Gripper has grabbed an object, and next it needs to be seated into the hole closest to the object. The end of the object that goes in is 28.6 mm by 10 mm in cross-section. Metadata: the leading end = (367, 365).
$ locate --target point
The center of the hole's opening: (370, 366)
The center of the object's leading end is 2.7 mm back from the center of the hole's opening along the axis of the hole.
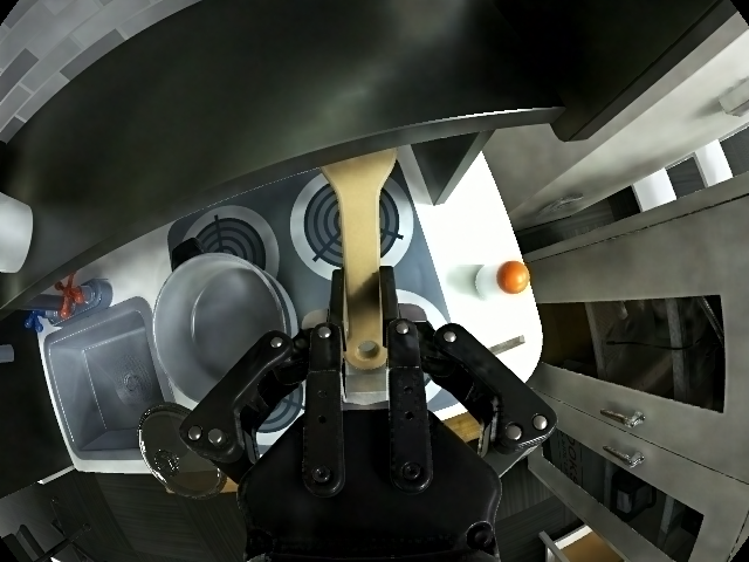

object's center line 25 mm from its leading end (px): (365, 330)
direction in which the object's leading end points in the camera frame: [0.04, 0.92, 0.38]
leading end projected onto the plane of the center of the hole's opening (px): (368, 369)
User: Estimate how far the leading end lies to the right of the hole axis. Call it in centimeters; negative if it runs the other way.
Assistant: -0.17
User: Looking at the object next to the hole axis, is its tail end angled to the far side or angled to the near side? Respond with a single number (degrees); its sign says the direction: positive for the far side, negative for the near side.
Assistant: 1
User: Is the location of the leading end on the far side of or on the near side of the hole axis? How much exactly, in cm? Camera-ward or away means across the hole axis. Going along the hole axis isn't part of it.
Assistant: near side, 0.26 cm
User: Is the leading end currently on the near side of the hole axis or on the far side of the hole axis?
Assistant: near side
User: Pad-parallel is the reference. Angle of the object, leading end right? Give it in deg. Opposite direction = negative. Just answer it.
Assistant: 1
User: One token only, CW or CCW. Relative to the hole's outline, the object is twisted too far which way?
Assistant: CCW
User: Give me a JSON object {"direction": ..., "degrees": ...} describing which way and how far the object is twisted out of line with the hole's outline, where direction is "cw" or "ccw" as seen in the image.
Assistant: {"direction": "ccw", "degrees": 5}
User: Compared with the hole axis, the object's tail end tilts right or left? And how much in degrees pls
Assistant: left, 1 degree
